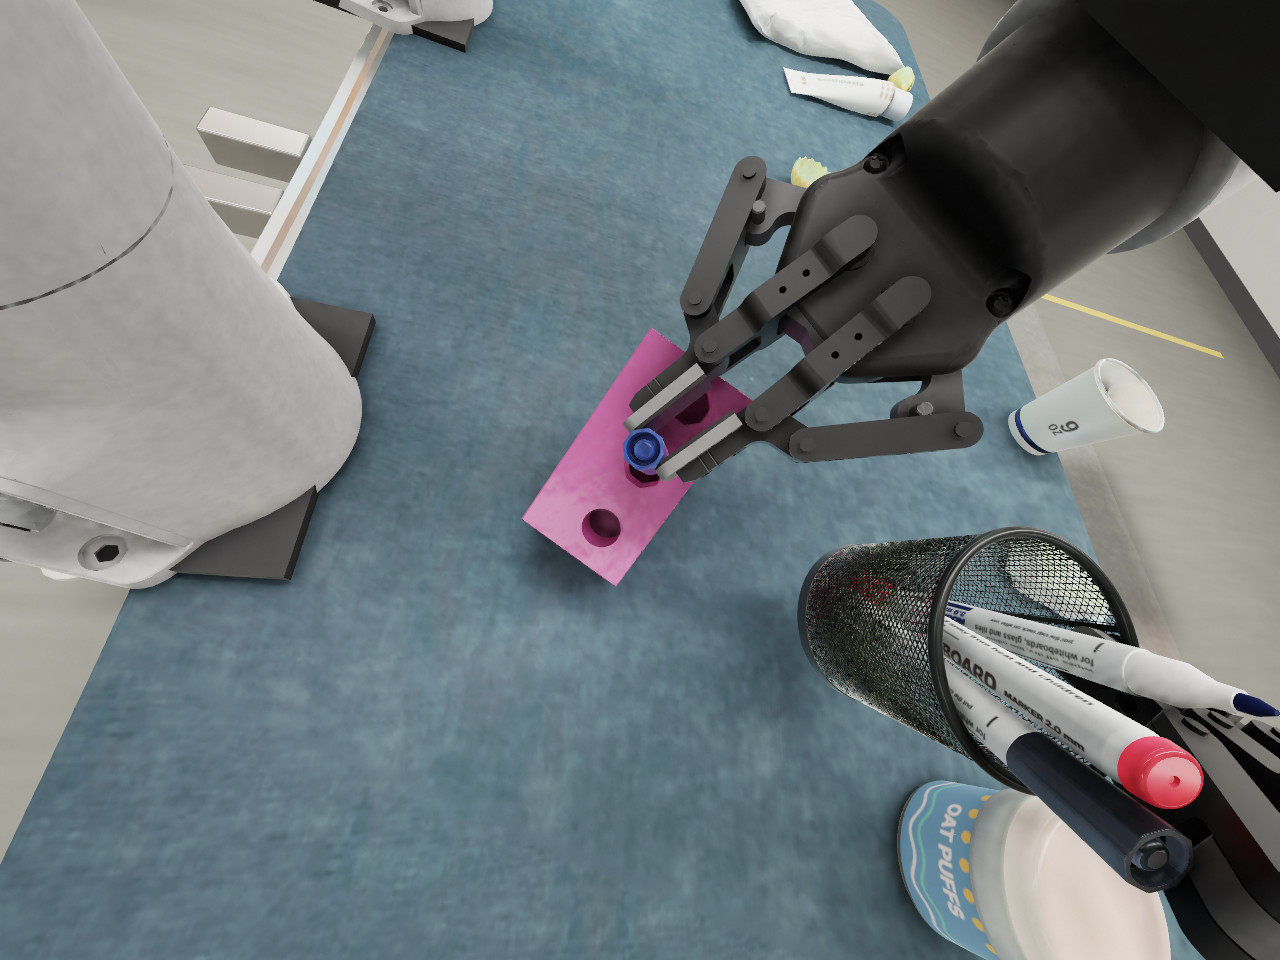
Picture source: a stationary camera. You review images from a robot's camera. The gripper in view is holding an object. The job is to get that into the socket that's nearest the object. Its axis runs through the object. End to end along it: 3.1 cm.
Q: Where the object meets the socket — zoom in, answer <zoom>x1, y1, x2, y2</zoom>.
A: <zoom>580, 400, 700, 520</zoom>
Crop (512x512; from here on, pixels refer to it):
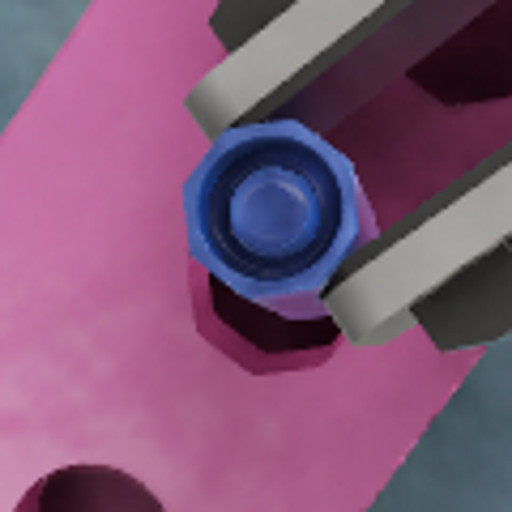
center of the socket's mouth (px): x=275, y=287
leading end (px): x=308, y=248
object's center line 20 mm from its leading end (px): x=284, y=223
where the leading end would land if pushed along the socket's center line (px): x=315, y=239
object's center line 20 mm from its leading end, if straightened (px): x=296, y=263
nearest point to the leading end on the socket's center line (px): x=266, y=298
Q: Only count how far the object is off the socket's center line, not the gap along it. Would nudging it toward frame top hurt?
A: Yes
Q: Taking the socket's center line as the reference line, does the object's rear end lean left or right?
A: left
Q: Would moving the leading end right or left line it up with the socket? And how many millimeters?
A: 4 mm left
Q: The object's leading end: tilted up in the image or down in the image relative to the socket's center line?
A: down
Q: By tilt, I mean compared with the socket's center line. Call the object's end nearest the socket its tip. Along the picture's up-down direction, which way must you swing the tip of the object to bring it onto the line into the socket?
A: Upward
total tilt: 11.4 degrees
